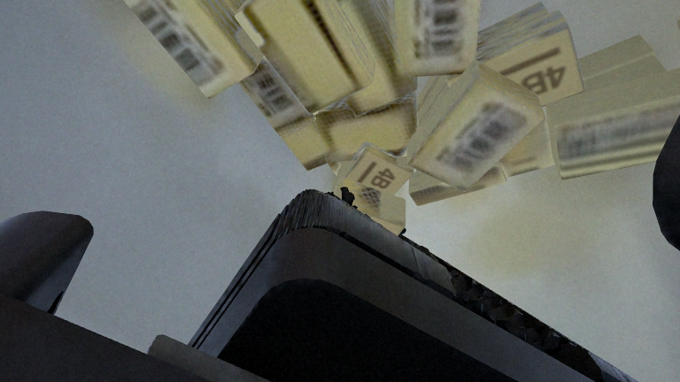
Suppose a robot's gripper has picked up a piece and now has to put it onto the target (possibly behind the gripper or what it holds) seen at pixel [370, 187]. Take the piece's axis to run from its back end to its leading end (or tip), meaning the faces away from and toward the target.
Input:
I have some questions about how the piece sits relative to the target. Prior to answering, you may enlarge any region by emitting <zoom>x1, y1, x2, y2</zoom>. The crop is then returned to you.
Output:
<zoom>270, 110, 430, 270</zoom>
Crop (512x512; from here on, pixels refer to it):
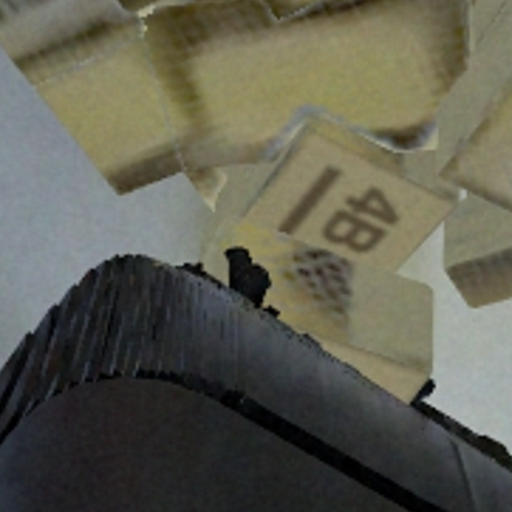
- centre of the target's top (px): (319, 248)
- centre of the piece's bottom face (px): (269, 349)
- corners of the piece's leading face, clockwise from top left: (226, 207), (438, 283), (305, 466), (124, 407)
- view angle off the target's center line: 44 deg
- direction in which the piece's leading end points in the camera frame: [0.13, -0.70, 0.71]
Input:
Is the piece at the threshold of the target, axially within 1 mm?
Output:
no
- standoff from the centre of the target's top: 0.016 m
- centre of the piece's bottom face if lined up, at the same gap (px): (306, 356)
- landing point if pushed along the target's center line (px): (286, 242)
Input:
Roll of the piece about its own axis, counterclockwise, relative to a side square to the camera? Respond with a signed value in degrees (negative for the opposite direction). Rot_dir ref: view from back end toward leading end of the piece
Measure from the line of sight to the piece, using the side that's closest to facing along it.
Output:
-16
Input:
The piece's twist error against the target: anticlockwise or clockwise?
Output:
The twist error is anticlockwise.
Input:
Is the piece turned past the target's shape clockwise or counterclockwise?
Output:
counterclockwise
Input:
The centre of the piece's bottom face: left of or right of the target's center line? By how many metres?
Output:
0.004 m left
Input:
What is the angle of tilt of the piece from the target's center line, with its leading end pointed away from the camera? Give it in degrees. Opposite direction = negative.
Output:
0
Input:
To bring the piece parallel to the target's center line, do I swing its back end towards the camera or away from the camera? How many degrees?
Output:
0 deg
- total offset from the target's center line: 0.004 m
